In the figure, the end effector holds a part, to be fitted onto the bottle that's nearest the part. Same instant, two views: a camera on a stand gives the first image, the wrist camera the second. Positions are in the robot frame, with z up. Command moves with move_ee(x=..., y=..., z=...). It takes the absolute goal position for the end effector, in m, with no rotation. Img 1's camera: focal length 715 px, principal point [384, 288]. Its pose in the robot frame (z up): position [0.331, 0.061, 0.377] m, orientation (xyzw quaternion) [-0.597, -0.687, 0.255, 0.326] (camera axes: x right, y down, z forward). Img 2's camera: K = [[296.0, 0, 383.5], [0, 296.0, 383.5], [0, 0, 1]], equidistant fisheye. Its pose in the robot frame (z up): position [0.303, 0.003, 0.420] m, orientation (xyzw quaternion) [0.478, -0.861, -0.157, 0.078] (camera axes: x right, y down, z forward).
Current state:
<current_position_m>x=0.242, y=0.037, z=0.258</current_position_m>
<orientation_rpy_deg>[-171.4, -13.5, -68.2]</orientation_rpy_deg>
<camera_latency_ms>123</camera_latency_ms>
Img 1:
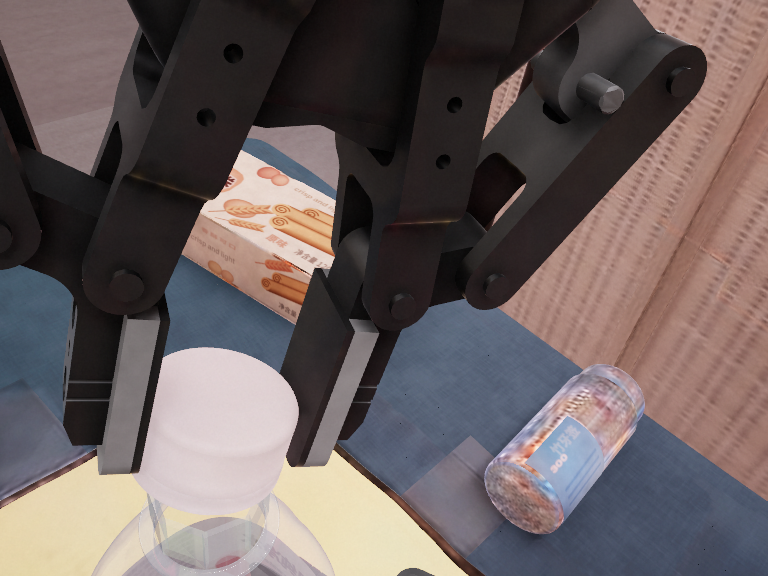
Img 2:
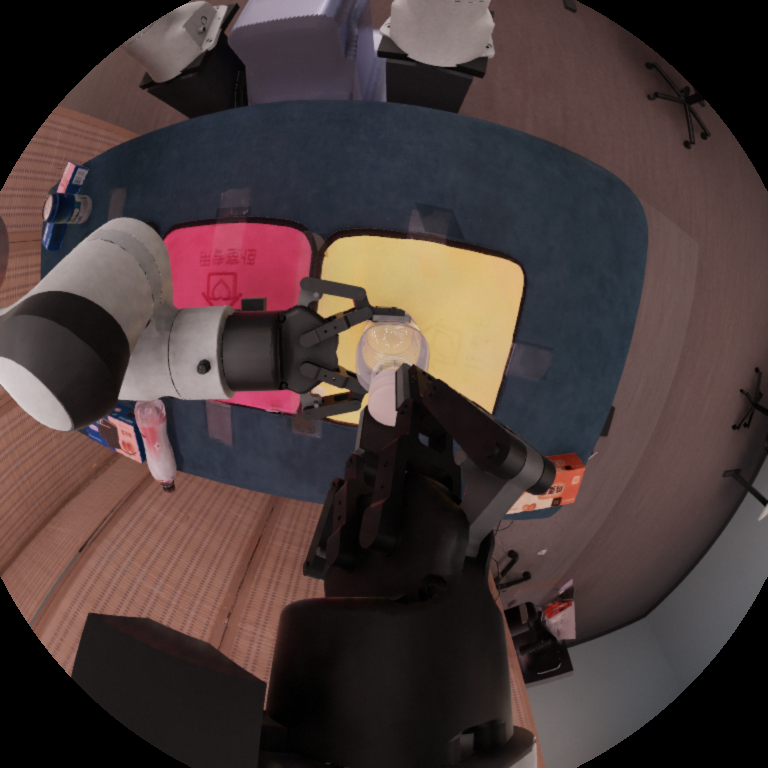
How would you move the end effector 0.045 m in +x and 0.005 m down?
move_ee(x=0.287, y=0.037, z=0.253)

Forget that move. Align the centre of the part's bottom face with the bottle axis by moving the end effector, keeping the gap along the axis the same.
move_ee(x=0.242, y=0.037, z=0.258)

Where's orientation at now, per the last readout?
[-171.4, -13.5, -68.2]
